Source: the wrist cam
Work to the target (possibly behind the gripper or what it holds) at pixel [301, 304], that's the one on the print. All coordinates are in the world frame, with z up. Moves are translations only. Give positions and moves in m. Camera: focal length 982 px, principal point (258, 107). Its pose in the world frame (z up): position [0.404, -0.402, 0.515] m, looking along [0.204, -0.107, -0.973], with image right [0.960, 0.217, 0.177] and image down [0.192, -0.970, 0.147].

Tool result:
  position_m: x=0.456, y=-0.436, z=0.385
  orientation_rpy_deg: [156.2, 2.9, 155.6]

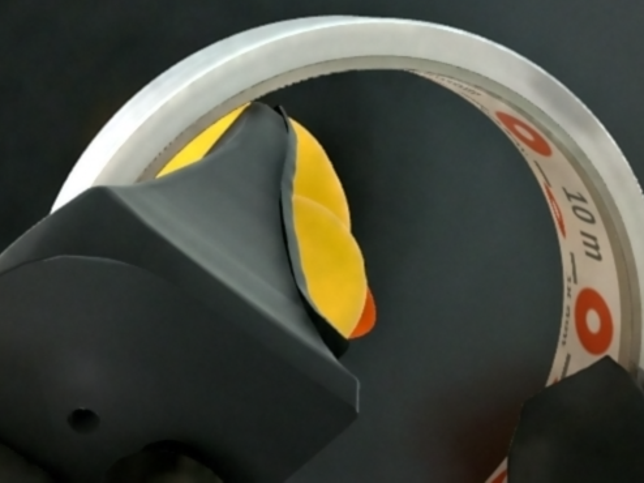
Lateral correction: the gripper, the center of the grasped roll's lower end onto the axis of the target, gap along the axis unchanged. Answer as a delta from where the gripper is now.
x=-0.003, y=-0.001, z=0.000
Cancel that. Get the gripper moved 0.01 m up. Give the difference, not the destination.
x=0.000, y=0.000, z=0.010
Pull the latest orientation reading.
[156.2, 2.9, 155.6]
